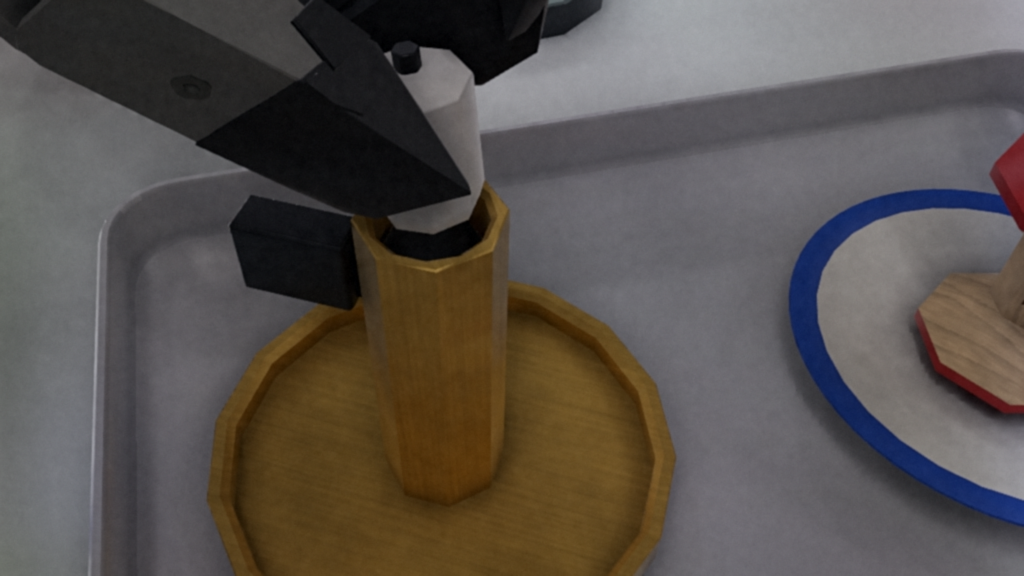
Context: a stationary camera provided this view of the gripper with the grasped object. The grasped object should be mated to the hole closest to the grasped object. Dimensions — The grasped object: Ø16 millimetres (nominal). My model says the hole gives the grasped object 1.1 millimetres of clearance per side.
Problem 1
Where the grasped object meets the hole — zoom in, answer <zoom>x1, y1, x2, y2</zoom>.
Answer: <zoom>270, 0, 640, 370</zoom>
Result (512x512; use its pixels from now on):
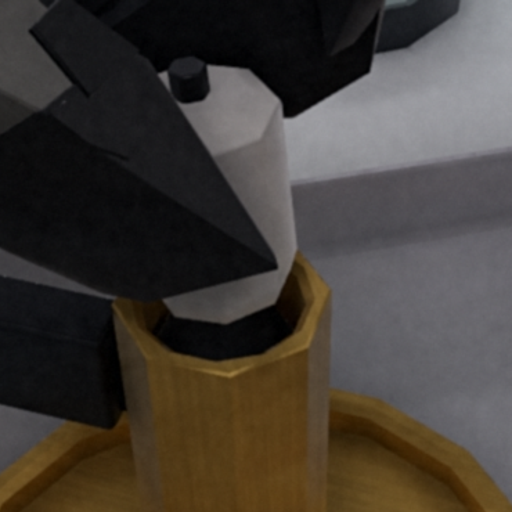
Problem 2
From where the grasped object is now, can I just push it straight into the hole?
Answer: Not yet. Swing the grasped object's tail end 5 degrees right, pivoting on its leading end. Then push it straight in.
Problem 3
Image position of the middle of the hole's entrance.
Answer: [222, 295]
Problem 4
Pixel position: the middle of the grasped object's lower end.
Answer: [222, 279]
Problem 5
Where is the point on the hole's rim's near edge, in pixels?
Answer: [226, 357]
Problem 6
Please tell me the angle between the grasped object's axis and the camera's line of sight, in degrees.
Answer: 50 degrees
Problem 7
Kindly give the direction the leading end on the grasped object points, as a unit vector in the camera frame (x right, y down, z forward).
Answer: [0.06, 0.69, 0.72]
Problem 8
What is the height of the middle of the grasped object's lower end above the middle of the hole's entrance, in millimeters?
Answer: 2.9 mm
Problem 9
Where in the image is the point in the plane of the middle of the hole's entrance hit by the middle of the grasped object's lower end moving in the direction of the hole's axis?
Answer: [223, 298]
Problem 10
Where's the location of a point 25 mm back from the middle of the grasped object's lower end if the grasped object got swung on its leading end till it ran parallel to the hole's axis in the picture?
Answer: [210, 86]
